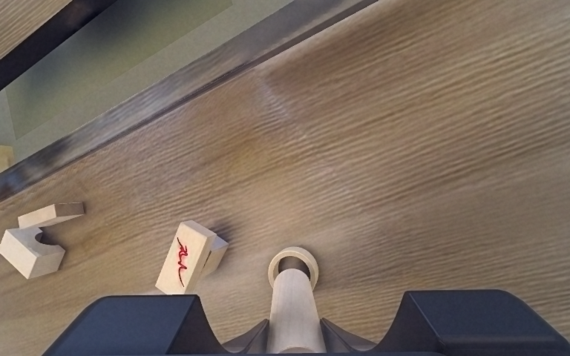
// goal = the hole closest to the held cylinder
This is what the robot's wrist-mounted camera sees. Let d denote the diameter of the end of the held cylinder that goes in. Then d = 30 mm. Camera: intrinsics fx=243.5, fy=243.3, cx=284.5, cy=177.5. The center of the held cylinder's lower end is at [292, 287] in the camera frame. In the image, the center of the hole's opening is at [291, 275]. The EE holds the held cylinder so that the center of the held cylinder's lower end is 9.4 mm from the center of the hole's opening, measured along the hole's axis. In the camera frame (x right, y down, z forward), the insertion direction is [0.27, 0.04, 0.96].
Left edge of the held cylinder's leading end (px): [273, 287]
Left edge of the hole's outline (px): [272, 273]
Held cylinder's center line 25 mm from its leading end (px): [293, 303]
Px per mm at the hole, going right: 1.2
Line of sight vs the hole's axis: 24 degrees
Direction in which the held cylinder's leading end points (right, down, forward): [0.00, 0.00, 1.00]
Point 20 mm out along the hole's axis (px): [284, 284]
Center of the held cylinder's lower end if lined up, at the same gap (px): [288, 279]
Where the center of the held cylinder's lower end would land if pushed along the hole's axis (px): [294, 282]
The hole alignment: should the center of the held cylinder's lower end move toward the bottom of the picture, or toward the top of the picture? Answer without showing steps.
Up
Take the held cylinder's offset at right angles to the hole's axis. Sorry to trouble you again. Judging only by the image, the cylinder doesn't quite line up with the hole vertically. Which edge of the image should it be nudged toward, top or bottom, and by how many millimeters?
Top, 5.6 mm
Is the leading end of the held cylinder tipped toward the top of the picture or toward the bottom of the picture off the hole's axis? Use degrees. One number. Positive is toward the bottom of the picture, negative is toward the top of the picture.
-2
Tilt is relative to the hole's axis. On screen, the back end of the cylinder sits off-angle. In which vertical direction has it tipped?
Down
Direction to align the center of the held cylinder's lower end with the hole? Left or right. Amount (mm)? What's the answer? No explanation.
3.1 mm left
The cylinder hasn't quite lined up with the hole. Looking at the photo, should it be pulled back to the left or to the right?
It should be pulled back to the left.
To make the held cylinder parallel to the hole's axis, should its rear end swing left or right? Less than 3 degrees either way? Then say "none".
Left
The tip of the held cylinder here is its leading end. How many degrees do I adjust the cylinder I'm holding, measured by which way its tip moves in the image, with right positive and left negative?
15°
